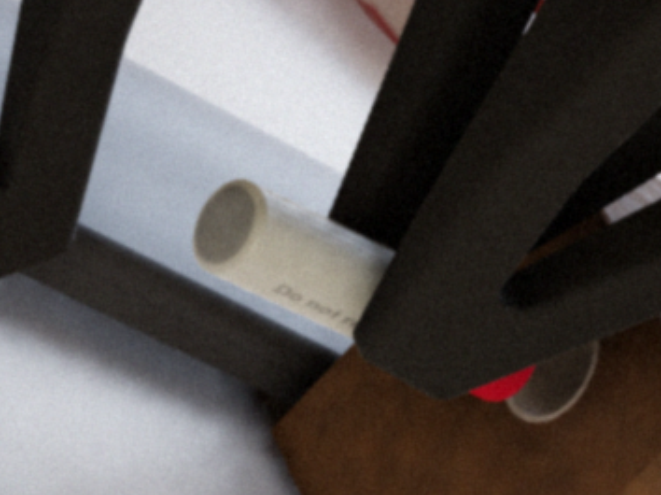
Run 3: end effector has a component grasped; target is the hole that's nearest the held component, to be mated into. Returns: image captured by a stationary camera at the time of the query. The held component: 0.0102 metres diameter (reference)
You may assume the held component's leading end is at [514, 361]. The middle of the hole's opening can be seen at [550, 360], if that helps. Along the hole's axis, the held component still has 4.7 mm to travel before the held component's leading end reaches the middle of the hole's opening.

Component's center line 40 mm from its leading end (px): [253, 238]
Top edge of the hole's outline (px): [574, 307]
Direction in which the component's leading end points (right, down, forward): [0.65, 0.30, 0.69]
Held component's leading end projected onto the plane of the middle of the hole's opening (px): [543, 374]
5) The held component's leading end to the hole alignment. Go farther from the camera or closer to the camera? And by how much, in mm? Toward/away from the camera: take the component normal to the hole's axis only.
0 mm
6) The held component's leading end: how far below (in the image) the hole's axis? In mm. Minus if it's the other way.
2
